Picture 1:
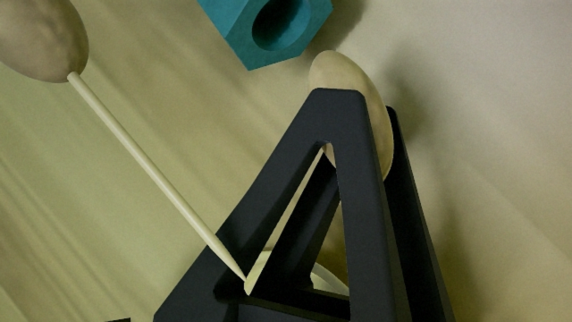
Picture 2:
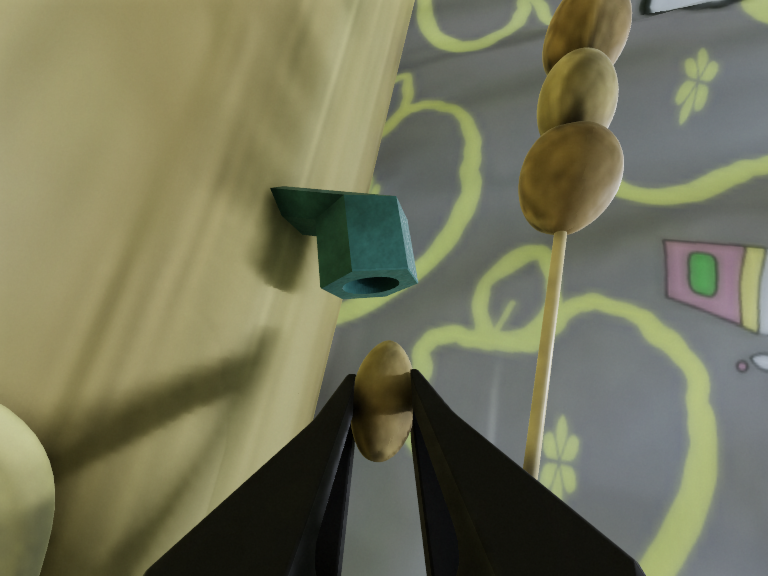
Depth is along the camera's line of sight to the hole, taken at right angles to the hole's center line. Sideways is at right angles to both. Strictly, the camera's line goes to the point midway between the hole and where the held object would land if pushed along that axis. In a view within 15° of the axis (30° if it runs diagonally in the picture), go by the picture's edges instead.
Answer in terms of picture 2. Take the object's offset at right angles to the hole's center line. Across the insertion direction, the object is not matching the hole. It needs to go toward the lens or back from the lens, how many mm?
Toward the lens, 4.9 mm.
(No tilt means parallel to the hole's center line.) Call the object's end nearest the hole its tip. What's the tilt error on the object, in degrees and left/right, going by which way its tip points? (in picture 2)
13° right
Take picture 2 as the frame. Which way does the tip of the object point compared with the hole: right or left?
Right
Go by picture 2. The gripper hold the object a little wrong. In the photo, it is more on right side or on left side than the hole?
Right side
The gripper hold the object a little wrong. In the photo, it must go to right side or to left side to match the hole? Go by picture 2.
Left side
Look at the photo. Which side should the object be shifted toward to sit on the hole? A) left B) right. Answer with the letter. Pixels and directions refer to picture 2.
A
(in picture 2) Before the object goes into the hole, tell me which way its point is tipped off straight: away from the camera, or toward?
Away
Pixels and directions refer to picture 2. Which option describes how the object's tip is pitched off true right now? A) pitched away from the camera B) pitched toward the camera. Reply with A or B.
A
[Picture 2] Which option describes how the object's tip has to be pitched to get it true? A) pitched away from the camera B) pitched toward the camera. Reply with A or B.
B
